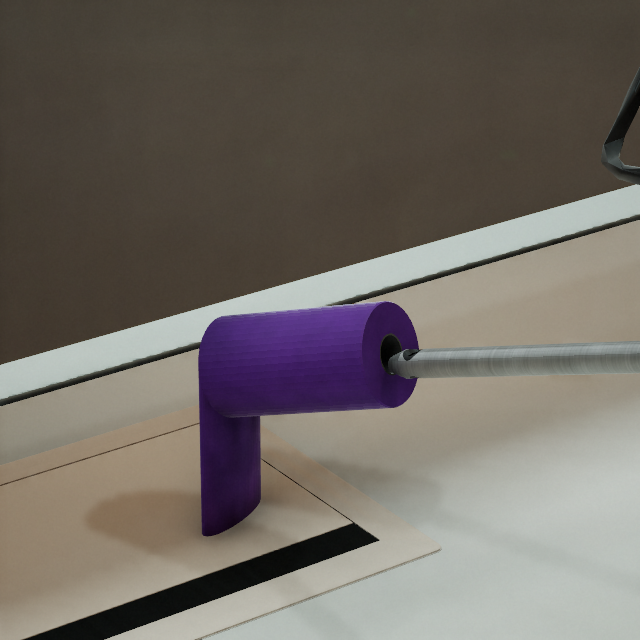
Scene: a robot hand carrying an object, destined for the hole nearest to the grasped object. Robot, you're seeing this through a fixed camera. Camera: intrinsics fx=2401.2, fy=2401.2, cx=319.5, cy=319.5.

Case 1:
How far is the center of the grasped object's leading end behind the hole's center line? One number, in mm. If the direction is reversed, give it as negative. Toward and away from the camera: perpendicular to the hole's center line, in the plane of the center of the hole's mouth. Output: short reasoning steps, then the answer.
Leading end at (393, 364), hole at (391, 354)
Gap along the axis ≈ 1.2 mm
Pushed straight in, it lands at (389, 364)
Its miss has a component of 2.3 px toward the viewer
Scale that way ≈ 1.99 px/mm
Offset = 2.3 / 1.99 = 1.2 mm
So: -1.2
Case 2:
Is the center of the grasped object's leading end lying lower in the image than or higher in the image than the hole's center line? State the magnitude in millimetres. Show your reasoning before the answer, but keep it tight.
Leading end at (393, 364), hole at (391, 354)
Gap along the axis ≈ 1.2 mm
Pushed straight in, it lands at (389, 364)
Its miss has a component of 10.2 px toward the bottom of the picture
Scale that way ≈ 3.66 px/mm
Offset = 10.2 / 3.66 = 2.8 mm
So: Lower, 2.8 mm
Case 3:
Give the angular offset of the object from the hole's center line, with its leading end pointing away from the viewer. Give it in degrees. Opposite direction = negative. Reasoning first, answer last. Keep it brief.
Leading end at (393, 364)
50 mm back along its center line: (523, 360)
If it were straight, that would be at (553, 353)
The difference has a component of 24.8 px toward the viewer
At about 1.91 px/mm, that's 24.8 / 1.91 = 13.0 mm
Its rear end leans asin(13.0 / 50) = 15° that way, so its leading end points away from the viewer
So: 15
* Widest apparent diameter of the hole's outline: 38 px
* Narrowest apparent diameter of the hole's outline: 21 px
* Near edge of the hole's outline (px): (380, 355)
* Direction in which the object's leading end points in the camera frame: [-0.65, 0.03, 0.76]
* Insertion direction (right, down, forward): [-0.82, 0.07, 0.57]
